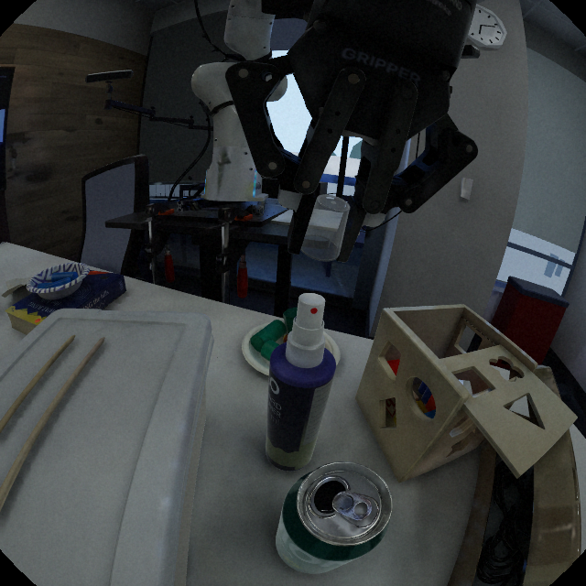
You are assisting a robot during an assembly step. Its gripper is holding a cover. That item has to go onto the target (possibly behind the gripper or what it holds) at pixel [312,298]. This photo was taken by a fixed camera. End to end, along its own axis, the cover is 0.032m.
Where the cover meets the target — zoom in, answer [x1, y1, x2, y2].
[240, 190, 420, 370]
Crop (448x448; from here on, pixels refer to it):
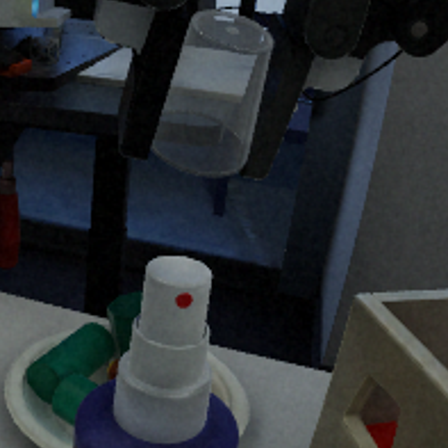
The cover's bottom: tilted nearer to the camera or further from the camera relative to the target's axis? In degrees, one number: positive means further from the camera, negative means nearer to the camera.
19.0
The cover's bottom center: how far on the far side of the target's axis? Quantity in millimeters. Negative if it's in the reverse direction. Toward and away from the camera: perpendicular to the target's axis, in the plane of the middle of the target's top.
-0.5
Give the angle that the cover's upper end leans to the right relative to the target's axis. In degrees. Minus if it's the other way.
8.8
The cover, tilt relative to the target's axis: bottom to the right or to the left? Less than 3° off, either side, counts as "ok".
left
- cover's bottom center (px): [196, 143]
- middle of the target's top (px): [179, 269]
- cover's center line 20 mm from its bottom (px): [219, 73]
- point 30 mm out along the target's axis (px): [194, 159]
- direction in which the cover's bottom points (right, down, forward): [-0.20, 0.69, 0.70]
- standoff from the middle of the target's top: 34.4 mm
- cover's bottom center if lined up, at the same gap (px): [196, 142]
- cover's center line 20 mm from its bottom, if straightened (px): [206, 62]
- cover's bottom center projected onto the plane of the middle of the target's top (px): [179, 269]
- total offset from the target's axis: 0.5 mm
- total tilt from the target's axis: 20.8°
